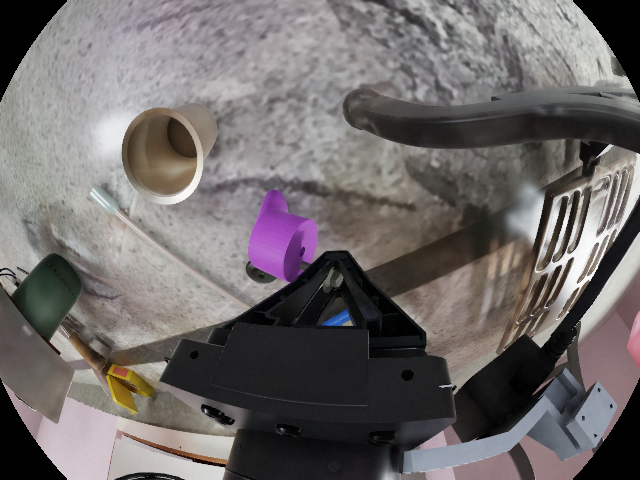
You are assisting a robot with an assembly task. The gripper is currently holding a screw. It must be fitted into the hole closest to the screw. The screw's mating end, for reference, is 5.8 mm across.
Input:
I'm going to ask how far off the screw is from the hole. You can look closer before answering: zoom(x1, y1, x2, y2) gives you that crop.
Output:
zoom(270, 220, 370, 320)
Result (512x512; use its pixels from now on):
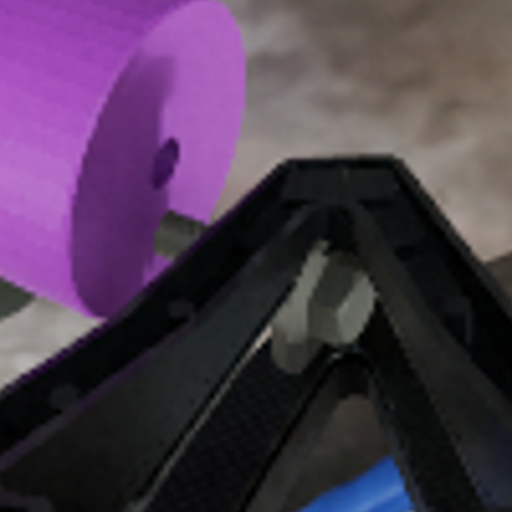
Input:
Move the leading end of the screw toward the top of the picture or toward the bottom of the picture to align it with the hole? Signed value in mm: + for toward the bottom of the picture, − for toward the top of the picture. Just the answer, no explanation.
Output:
-7.8
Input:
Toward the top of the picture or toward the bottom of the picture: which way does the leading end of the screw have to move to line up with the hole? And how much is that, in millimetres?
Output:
7.8 mm up
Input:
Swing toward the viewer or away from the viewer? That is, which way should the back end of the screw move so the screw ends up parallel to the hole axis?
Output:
away
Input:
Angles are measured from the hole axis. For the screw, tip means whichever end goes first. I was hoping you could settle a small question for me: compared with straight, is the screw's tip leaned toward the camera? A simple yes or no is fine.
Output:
No
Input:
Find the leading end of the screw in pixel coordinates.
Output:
(161, 230)
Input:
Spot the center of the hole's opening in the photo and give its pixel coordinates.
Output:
(165, 163)
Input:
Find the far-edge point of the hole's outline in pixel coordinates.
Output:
(175, 167)
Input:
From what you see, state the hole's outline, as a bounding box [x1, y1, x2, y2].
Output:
[150, 137, 179, 189]
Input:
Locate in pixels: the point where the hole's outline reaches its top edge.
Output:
(175, 137)
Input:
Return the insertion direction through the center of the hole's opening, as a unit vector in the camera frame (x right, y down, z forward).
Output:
[-0.88, -0.30, 0.37]
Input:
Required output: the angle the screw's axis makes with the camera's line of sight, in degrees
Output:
61
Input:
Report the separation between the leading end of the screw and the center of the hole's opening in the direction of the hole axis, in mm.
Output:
2.8
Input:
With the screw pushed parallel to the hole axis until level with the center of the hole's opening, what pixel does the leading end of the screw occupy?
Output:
(141, 222)
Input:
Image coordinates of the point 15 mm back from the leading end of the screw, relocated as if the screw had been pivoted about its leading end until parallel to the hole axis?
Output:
(272, 273)
